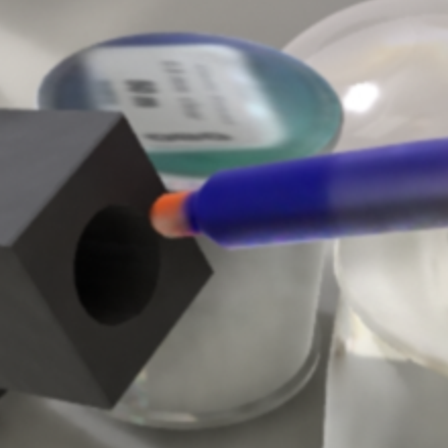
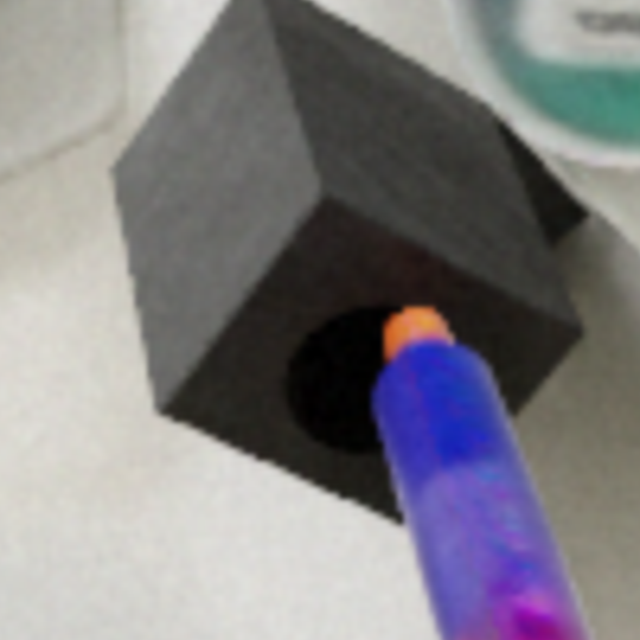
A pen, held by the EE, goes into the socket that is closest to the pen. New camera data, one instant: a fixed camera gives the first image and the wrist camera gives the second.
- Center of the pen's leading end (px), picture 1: (160, 216)
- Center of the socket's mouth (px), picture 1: (118, 264)
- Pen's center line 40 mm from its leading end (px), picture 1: (414, 187)
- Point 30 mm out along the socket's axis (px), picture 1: (300, 285)
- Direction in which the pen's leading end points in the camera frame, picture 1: [-0.73, 0.16, 0.67]
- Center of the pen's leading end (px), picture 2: (413, 329)
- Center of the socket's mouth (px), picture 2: (373, 380)
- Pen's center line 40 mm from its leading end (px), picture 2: (499, 580)
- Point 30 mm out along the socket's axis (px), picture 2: (440, 601)
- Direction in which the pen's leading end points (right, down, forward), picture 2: [-0.16, -0.55, 0.82]
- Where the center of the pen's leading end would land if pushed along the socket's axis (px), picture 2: (407, 309)
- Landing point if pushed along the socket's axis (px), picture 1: (143, 215)

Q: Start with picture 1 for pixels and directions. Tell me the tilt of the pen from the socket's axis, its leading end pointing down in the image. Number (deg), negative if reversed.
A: +8

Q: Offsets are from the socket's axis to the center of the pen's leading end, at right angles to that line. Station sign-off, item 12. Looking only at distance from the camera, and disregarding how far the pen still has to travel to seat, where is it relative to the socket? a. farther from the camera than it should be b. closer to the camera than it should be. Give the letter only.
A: a

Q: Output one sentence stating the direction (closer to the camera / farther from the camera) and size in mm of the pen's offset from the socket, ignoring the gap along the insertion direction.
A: The pen is 3.8 mm farther from the camera.
